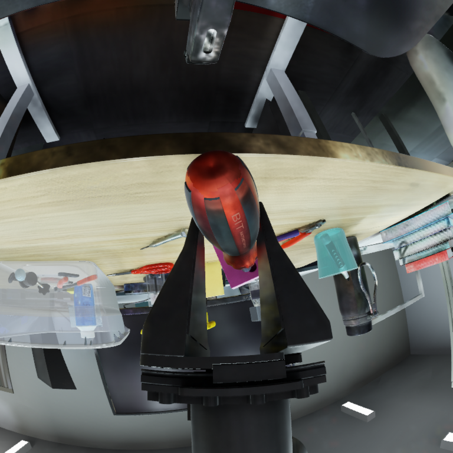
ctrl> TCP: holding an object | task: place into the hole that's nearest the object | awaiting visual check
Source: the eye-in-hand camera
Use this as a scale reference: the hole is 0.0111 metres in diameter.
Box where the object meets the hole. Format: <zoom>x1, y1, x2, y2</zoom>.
<zoom>200, 210, 300, 310</zoom>
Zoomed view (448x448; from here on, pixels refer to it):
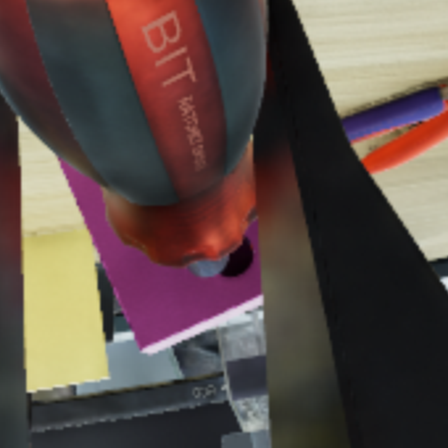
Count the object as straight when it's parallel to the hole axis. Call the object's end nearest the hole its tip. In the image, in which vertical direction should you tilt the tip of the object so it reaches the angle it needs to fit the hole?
Up
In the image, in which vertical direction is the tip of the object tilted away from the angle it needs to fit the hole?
Down
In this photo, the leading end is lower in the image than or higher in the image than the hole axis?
Lower
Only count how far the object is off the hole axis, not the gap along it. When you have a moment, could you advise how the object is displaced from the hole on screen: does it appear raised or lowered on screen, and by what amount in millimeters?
Lowered, 2.1 mm
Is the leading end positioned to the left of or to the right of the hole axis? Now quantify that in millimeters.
4.8 mm left
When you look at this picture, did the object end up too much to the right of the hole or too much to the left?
left
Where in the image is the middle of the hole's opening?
[230, 253]
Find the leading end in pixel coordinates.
[206, 255]
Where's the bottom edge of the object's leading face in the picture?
[206, 277]
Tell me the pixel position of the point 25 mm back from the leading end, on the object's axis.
[196, 227]
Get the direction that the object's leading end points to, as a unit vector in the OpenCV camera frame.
[0.15, 0.39, 0.91]
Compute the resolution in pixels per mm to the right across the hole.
4.2
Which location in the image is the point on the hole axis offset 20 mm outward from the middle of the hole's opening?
[225, 241]
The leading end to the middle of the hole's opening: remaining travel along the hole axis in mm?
Unclear from nearly end-on: roughly 1 to 27 mm. A side view would help.
